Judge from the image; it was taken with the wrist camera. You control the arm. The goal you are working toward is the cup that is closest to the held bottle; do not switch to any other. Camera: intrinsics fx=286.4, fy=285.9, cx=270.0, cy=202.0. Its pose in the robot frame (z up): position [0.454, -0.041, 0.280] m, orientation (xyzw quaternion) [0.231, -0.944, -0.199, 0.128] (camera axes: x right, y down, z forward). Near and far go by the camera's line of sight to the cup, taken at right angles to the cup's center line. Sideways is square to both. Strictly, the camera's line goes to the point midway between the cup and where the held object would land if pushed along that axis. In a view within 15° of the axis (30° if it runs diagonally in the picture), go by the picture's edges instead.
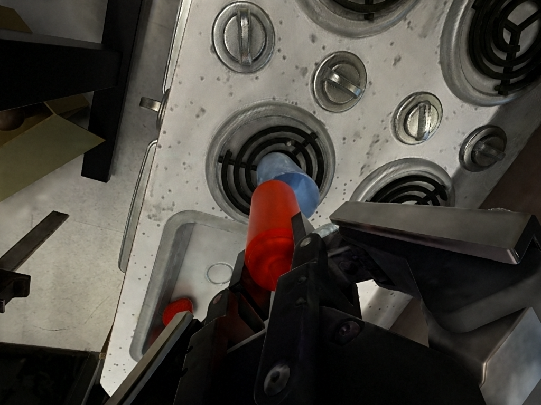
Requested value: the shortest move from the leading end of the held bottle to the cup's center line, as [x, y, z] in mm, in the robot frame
[-13.6, -3.5, 0.0]
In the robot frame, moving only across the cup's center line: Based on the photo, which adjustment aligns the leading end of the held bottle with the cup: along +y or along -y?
-y
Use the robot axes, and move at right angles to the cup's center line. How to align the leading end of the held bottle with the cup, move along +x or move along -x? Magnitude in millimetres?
14 mm -x
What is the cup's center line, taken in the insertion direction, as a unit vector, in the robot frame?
[0.00, 0.00, -1.00]
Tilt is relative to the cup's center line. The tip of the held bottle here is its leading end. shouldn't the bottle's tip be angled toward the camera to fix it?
yes
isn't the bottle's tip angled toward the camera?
no
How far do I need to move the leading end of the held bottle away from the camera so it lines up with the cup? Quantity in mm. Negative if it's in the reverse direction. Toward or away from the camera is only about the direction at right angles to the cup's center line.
8
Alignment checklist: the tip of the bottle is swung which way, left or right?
right
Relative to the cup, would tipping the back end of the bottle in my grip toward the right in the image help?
Yes
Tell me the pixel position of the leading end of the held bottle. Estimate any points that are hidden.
(273, 200)
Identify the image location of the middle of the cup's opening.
(289, 200)
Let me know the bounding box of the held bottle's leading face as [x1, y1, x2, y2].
[251, 179, 295, 220]
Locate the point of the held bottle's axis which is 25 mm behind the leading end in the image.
(274, 213)
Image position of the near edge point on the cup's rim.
(279, 175)
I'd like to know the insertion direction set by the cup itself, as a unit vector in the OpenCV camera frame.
[-0.15, -0.43, 0.89]
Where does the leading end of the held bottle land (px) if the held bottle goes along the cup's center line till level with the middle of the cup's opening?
(272, 197)
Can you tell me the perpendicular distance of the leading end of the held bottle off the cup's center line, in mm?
14
